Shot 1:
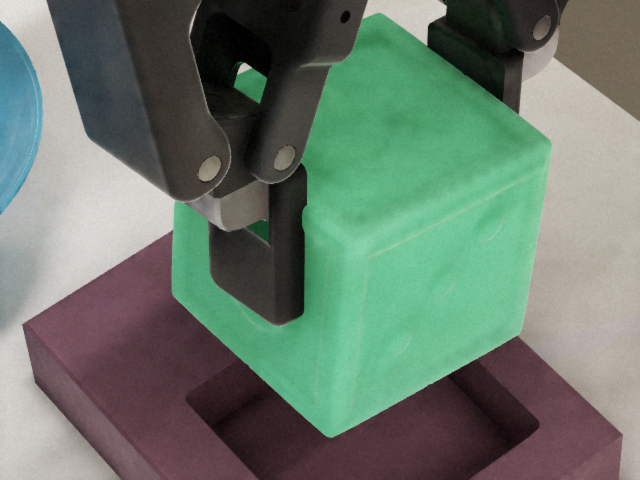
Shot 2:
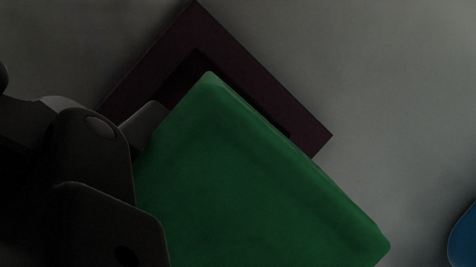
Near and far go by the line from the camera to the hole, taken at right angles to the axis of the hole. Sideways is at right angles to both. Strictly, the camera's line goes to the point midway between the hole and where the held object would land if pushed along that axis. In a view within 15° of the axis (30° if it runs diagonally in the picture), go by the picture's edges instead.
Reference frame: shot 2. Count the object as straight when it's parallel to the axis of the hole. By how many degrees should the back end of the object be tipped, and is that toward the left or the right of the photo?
8°, toward the right.
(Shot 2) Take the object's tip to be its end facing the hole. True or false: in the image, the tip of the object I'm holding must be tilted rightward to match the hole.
False
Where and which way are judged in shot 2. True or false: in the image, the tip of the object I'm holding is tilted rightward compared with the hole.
True
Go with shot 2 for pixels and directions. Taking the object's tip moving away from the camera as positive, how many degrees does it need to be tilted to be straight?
-8°
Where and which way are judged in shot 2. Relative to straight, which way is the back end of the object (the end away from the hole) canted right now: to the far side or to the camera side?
Camera side
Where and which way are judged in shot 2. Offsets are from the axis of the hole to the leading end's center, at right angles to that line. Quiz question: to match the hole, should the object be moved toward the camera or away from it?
Toward it
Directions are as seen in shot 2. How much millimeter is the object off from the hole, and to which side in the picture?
1.5 mm to the left
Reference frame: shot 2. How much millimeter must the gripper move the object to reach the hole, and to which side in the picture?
1.5 mm to the right
